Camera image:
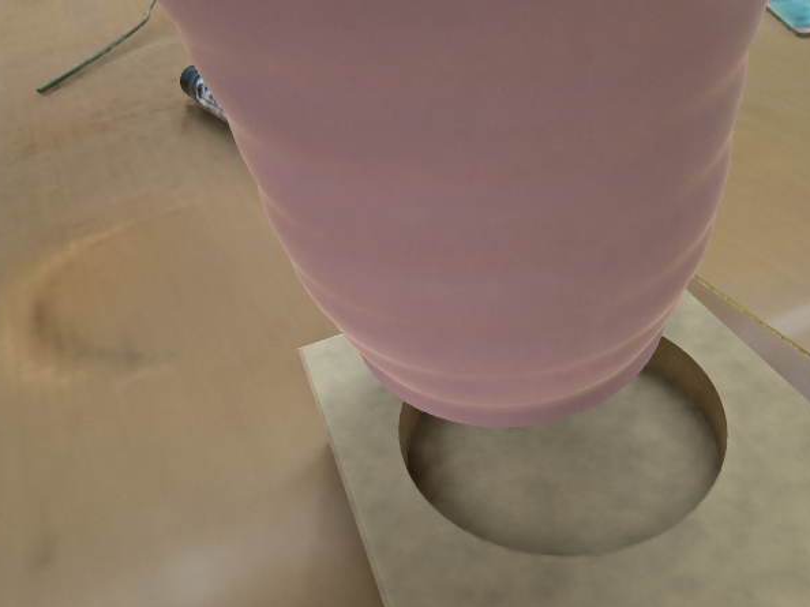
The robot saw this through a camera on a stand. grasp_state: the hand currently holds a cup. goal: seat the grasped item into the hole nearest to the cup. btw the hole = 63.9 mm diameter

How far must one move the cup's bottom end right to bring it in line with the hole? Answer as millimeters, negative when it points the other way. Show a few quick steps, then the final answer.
Leading end at (504, 301), hole at (555, 413)
Gap along the axis ≈ 21.1 mm
Pushed straight in, it lands at (511, 377)
Its miss has a component of 42.3 px left
Scale that way ≈ 4.89 px/mm
Offset = 42.3 / 4.89 = 8.7 mm
Answer: 8.7
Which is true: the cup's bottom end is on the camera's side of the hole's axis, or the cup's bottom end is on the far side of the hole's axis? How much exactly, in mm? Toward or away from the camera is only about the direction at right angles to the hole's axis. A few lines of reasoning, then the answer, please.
Leading end at (504, 301), hole at (555, 413)
Gap along the axis ≈ 21.1 mm
Pushed straight in, it lands at (511, 377)
Its miss has a component of 37.3 px away from the camera
Scale that way ≈ 3.55 px/mm
Offset = 37.3 / 3.55 = 10.5 mm
Answer: far side, 10.5 mm
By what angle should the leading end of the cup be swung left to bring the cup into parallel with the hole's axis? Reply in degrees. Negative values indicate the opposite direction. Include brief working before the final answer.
Leading end at (504, 301)
50 mm back along its center line: (489, 64)
If it were straight, that would be at (481, 43)
The difference has a component of 7.1 px right
At about 6.91 px/mm, that's 7.1 / 6.91 = 1.0 mm
Its top leans asin(1.0 / 50) = 1° that way, so its leading end points left
Answer: -1
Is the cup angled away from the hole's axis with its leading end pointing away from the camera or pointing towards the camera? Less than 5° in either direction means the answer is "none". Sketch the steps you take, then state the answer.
If it were straight, the cup would be seen about 50° from end-on
It's seen about 42° from end-on
Its top leans 50 - 42 = 8° towards the camera, so its leading end points away from the camera
Answer: away
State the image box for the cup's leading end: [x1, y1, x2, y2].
[356, 202, 662, 430]
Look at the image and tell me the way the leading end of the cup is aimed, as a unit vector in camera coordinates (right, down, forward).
[0.13, 0.65, 0.75]
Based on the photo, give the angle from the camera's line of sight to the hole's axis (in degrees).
42°
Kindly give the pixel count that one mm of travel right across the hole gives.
5.1
